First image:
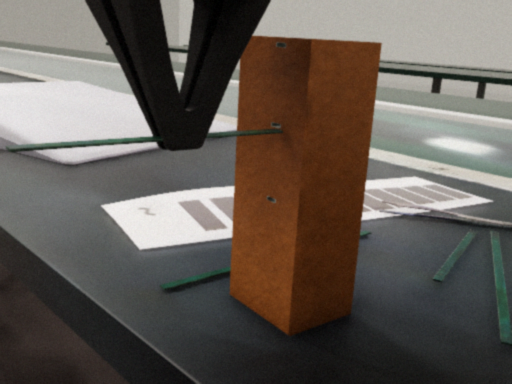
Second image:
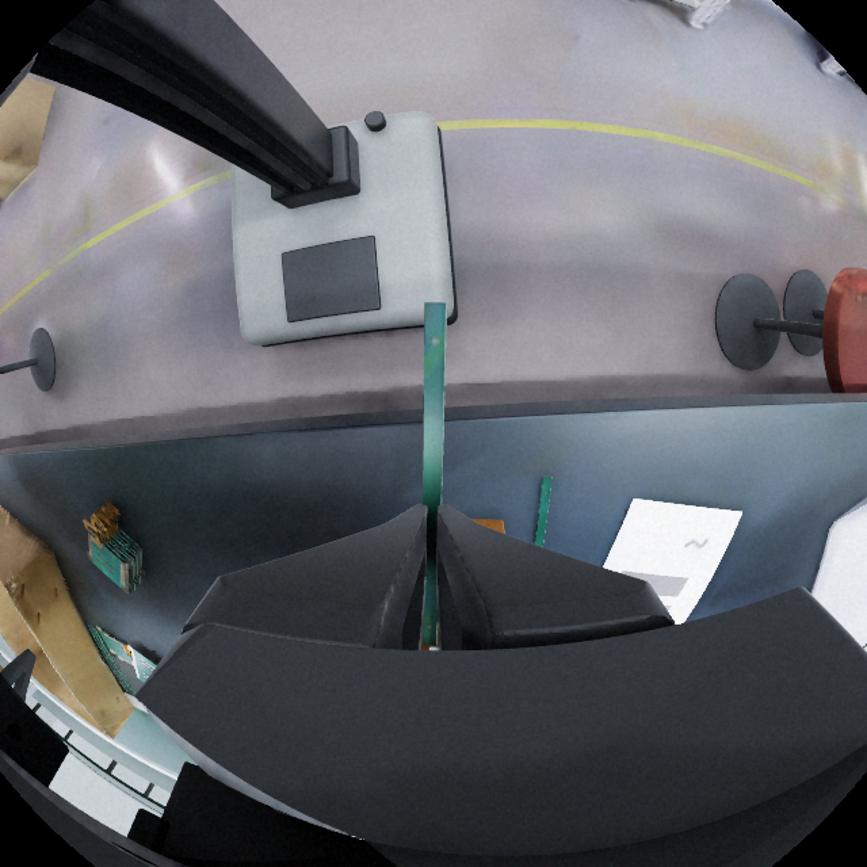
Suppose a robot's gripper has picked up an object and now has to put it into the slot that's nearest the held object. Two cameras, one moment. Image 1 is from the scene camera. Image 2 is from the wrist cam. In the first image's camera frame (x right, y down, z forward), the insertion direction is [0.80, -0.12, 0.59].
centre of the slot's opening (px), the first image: (276, 125)
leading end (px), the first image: (279, 130)
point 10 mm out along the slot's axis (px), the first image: (257, 126)
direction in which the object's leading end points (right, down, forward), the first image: [0.80, -0.12, 0.59]
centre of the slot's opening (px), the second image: (438, 649)
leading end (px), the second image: (429, 643)
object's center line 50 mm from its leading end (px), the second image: (431, 526)
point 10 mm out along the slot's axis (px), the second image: (438, 630)
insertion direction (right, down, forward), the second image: [-0.01, 0.95, 0.30]
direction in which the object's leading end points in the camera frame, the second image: [-0.02, 0.95, 0.31]
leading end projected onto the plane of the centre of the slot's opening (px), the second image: (429, 644)
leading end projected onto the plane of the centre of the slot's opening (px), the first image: (280, 130)

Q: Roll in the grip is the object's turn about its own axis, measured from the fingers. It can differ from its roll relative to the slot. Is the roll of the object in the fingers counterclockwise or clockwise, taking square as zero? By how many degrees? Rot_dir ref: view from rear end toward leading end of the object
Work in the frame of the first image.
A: clockwise, 6.5°

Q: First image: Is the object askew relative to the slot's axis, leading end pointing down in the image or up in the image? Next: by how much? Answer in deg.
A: down, 0.3°

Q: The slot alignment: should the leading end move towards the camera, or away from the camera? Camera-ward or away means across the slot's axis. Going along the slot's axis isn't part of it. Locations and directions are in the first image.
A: away

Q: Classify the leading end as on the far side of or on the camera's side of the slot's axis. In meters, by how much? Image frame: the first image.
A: camera's side, 0.0027 m

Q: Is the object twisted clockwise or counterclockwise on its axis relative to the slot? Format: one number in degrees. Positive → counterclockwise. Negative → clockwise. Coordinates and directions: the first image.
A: -2.0

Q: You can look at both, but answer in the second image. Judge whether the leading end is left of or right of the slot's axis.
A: left

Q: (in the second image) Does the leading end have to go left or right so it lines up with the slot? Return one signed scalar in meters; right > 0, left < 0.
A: 0.0031
